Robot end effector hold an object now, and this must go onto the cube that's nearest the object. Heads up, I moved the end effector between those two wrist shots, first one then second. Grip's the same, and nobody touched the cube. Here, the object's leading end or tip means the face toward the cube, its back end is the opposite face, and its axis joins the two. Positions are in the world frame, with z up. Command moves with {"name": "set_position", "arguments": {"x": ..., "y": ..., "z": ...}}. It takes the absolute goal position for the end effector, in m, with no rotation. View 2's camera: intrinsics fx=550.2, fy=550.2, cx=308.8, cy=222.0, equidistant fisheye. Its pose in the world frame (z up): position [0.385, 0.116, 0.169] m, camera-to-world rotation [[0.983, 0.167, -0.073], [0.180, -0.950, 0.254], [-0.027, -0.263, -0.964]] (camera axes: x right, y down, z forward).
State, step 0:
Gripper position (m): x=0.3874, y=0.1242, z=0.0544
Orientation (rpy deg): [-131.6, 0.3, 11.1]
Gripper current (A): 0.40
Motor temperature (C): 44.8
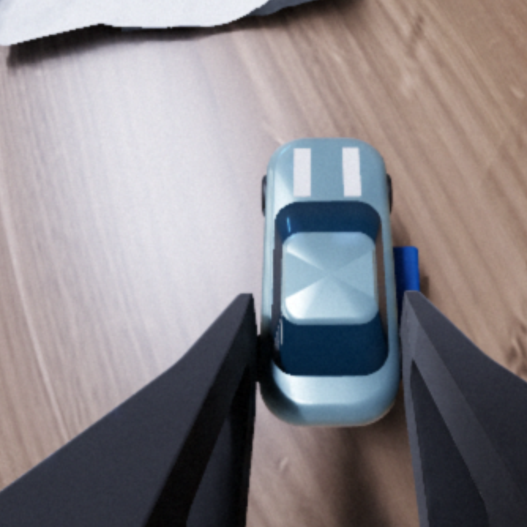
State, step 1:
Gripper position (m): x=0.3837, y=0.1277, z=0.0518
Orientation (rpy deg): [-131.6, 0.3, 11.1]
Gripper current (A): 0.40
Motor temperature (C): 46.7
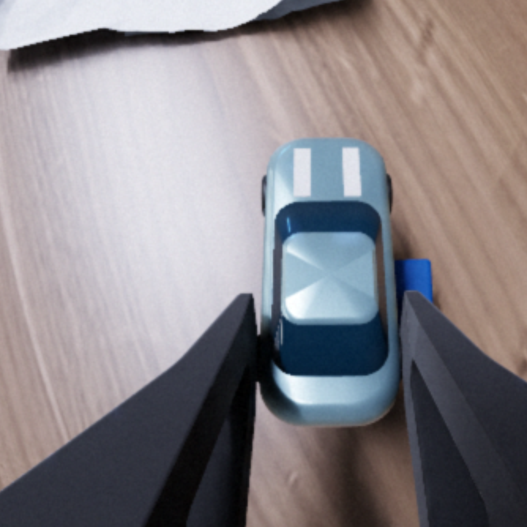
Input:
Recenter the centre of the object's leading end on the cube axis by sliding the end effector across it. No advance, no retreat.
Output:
{"name": "set_position", "arguments": {"x": 0.4000, "y": 0.1252, "z": 0.0518}}

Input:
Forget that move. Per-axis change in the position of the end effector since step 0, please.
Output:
x=-0.0037, y=0.0035, z=-0.0026
